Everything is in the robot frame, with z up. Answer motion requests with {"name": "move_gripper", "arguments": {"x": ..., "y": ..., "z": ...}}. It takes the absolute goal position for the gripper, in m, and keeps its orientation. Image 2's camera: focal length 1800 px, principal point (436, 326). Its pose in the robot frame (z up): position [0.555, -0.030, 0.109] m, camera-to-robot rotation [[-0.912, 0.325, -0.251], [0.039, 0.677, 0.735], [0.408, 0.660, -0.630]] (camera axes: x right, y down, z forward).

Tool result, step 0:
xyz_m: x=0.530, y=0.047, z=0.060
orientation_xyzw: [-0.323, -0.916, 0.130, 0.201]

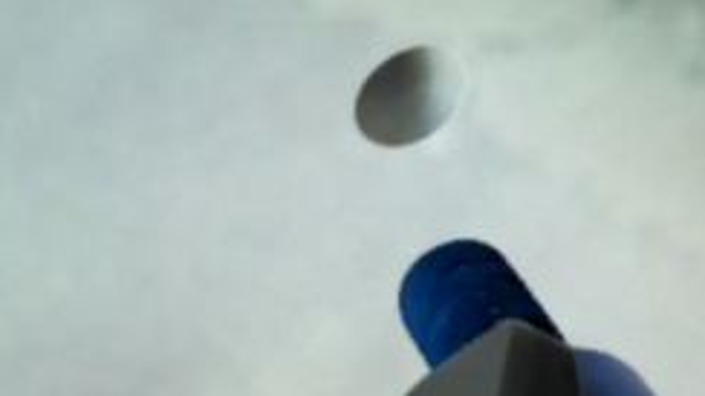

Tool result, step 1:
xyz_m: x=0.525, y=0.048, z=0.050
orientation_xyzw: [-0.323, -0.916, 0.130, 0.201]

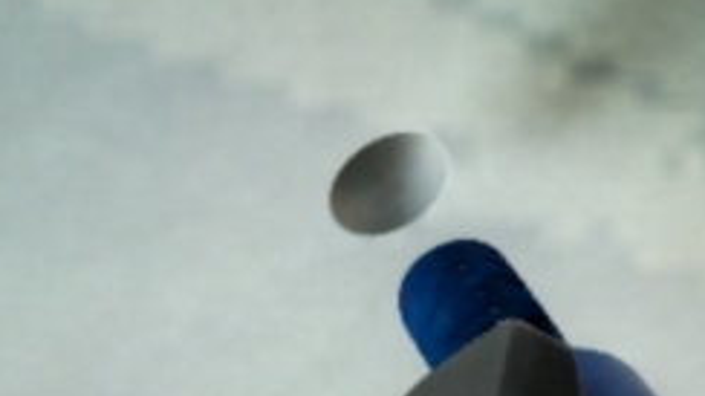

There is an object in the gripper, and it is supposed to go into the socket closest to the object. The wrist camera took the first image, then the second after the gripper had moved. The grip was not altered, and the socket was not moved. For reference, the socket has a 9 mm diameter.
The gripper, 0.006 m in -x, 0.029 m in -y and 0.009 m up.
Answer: {"name": "move_gripper", "arguments": {"x": 0.519, "y": 0.019, "z": 0.059}}
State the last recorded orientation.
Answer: [-0.323, -0.916, 0.130, 0.201]
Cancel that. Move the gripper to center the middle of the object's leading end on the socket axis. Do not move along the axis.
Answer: {"name": "move_gripper", "arguments": {"x": 0.525, "y": 0.048, "z": 0.050}}
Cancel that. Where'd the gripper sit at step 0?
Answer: x=0.530, y=0.047, z=0.060
